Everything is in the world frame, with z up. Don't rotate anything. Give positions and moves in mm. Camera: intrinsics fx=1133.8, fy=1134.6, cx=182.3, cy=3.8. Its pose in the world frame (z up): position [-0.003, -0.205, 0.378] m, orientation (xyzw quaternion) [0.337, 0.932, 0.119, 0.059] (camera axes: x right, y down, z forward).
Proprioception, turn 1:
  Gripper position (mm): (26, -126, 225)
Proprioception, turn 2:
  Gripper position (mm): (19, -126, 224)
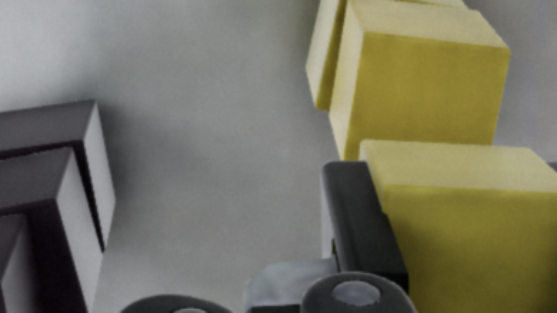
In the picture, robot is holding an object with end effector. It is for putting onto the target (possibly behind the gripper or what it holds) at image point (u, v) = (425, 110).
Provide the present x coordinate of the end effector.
19
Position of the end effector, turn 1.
(26, -126, 225)
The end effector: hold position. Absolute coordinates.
(19, -126, 224)
